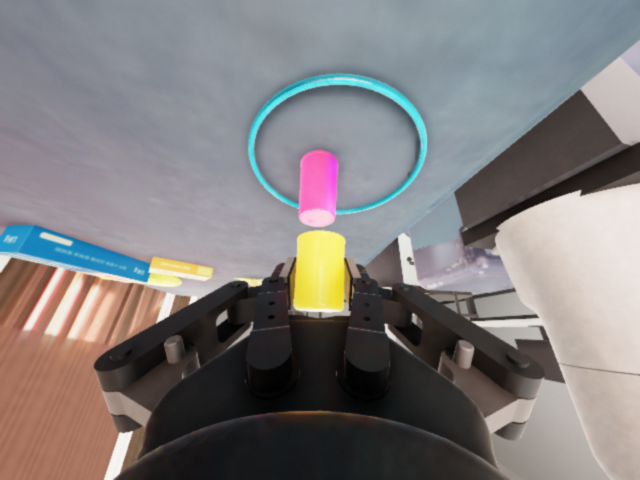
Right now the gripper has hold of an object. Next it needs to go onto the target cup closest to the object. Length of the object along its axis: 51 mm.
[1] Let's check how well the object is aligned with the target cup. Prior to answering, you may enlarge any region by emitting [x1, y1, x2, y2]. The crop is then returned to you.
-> [240, 160, 400, 320]
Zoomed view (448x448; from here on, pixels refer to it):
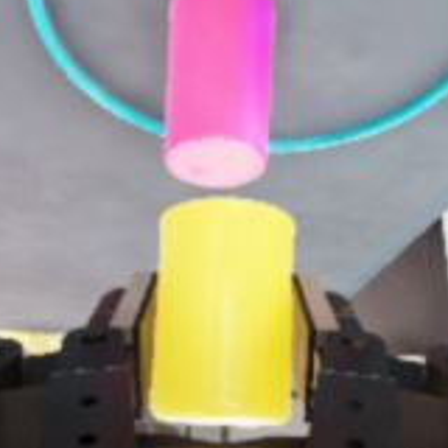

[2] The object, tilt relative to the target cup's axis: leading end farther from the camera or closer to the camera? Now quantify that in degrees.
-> 1° closer

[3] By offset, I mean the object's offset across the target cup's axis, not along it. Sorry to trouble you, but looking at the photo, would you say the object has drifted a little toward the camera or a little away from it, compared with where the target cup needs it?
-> away

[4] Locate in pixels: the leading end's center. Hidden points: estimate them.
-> (227, 226)

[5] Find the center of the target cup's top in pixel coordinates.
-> (215, 166)

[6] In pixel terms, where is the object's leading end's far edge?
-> (225, 249)

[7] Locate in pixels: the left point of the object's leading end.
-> (160, 223)

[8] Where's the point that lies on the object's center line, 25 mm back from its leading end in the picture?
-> (223, 314)

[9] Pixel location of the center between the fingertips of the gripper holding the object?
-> (224, 315)

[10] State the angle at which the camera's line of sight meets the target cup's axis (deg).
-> 60

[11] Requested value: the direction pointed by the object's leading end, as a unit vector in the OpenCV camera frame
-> [0.04, -0.92, 0.39]

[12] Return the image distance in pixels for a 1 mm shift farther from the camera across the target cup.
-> 1.8

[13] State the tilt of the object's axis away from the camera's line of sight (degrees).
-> 67

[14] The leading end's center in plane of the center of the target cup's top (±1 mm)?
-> No

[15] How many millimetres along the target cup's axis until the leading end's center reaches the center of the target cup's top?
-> 14 mm

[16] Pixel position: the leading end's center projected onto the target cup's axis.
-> (213, 213)

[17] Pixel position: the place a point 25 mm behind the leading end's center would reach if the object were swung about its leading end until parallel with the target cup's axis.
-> (224, 314)

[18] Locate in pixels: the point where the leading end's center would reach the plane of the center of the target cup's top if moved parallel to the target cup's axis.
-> (228, 181)
